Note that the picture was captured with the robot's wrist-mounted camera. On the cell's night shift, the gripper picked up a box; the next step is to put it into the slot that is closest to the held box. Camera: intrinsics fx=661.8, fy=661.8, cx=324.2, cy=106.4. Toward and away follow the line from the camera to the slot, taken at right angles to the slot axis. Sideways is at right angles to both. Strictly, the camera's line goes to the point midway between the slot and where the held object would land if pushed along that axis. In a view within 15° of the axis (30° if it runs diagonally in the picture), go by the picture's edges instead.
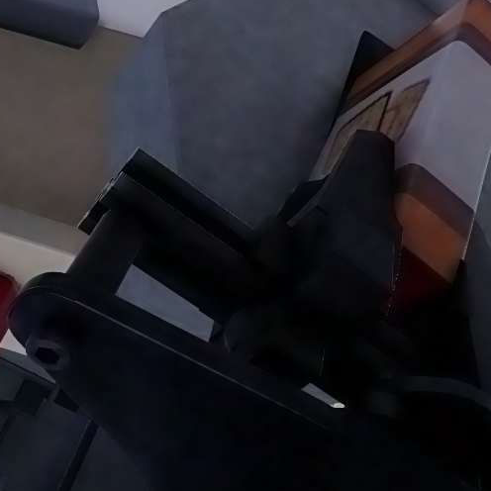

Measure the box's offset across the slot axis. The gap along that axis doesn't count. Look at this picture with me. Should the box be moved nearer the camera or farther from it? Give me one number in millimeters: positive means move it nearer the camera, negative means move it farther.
-19.3 mm
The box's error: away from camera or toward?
Toward the camera.
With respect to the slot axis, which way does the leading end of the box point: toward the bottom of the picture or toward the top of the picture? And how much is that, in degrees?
0°
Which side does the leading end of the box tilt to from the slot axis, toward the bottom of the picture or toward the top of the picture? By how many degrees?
0°
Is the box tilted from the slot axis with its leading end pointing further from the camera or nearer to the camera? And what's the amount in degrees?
0°
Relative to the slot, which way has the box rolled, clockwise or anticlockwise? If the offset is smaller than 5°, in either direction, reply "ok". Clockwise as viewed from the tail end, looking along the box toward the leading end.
clockwise
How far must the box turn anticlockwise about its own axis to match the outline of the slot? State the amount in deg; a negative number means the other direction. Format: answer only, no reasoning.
6
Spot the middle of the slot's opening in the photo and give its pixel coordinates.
(363, 142)
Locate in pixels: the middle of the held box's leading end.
(334, 191)
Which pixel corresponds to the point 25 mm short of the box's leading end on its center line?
(394, 158)
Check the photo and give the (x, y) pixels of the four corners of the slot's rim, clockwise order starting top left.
(362, 25), (417, 65), (365, 287), (291, 246)
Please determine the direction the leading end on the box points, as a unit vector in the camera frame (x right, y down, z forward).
[-0.55, 0.41, 0.73]
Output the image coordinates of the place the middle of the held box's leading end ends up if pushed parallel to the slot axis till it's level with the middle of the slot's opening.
(332, 192)
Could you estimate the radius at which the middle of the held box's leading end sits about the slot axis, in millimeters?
20.6
